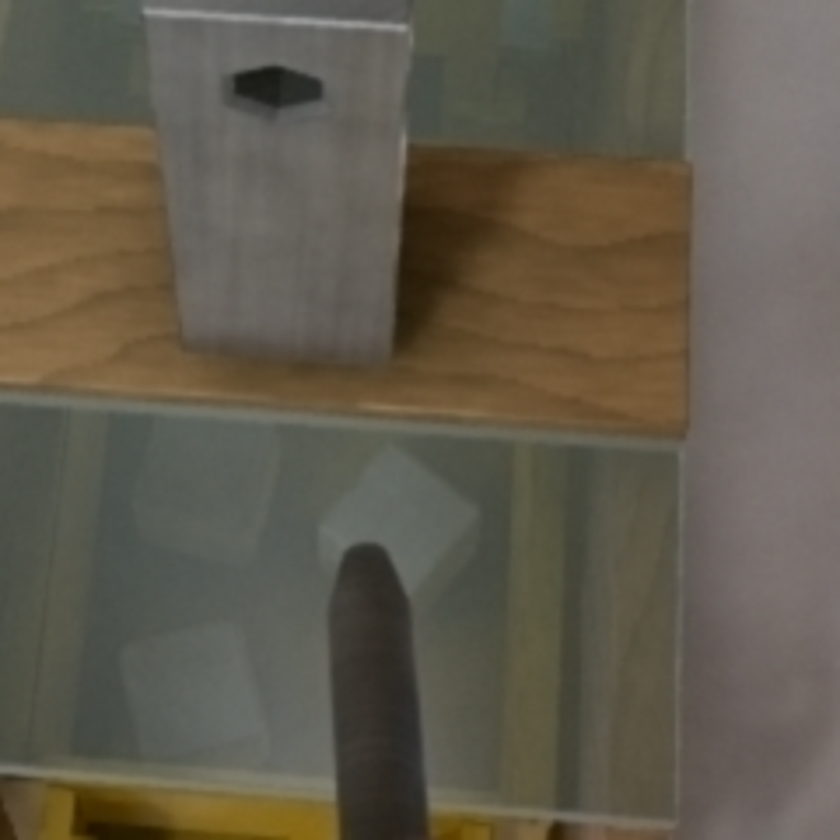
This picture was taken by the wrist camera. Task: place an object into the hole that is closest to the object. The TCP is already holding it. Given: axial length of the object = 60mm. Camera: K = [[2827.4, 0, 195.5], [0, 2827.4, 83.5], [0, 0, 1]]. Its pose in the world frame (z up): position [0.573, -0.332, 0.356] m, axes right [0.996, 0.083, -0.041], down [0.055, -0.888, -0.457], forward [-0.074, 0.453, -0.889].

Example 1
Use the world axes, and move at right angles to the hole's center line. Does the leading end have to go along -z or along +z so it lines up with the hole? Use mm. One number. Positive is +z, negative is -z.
-2.8
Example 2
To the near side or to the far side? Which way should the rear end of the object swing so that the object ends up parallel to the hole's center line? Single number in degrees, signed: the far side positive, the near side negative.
18
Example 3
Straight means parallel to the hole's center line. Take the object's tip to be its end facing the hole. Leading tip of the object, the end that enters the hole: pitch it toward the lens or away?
Toward the lens
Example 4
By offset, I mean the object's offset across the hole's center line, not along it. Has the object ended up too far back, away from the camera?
No
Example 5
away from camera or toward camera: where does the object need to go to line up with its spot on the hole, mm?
away from camera, 3.1 mm
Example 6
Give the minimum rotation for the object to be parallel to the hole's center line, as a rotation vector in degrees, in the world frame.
[18, 0, -7]
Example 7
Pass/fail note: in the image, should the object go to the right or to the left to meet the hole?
To the left
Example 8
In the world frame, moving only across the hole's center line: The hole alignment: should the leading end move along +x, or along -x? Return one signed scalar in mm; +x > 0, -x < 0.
-9.2
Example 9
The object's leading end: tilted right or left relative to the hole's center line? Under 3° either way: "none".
left
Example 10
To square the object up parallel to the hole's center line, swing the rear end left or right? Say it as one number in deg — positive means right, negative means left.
-6
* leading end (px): (365, 553)
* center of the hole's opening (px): (277, 93)
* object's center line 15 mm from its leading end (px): (378, 738)
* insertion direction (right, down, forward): [0.09, -0.89, 0.45]
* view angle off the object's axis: 54°
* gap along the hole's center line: 37.2 mm
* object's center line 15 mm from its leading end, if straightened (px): (351, 766)
